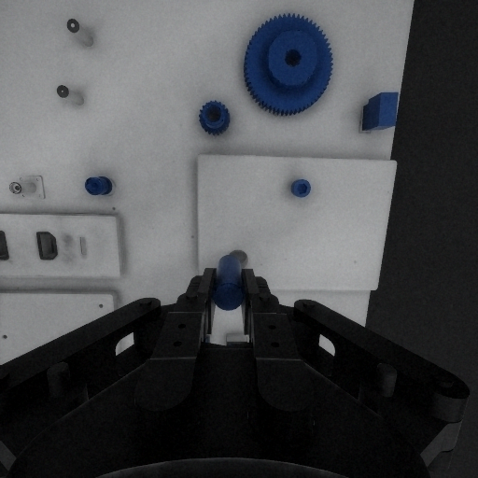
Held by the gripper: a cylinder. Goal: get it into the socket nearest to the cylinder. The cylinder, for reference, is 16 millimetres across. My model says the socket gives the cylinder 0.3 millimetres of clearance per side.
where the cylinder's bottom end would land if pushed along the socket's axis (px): (229,256)
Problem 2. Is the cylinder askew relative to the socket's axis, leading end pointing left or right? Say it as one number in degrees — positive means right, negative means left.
+1
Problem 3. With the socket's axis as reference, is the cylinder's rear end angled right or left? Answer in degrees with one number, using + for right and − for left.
-1
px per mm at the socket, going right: 1.2
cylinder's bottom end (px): (229,265)
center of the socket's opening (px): (237,260)
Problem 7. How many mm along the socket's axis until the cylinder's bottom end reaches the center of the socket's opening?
Can't tell exactly from this far: about 16 to 37 mm. A closer look would help.
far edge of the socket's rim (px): (238,270)
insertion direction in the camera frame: [-0.04, -0.22, 0.97]
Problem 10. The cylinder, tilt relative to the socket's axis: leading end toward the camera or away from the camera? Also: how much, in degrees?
toward, 1°
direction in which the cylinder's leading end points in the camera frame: [-0.03, -0.24, 0.97]
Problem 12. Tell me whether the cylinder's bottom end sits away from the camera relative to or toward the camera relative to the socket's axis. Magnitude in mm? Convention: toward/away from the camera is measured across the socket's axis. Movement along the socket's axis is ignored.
toward, 3.5 mm
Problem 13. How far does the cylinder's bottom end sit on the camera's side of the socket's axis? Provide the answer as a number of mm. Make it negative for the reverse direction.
+3.5
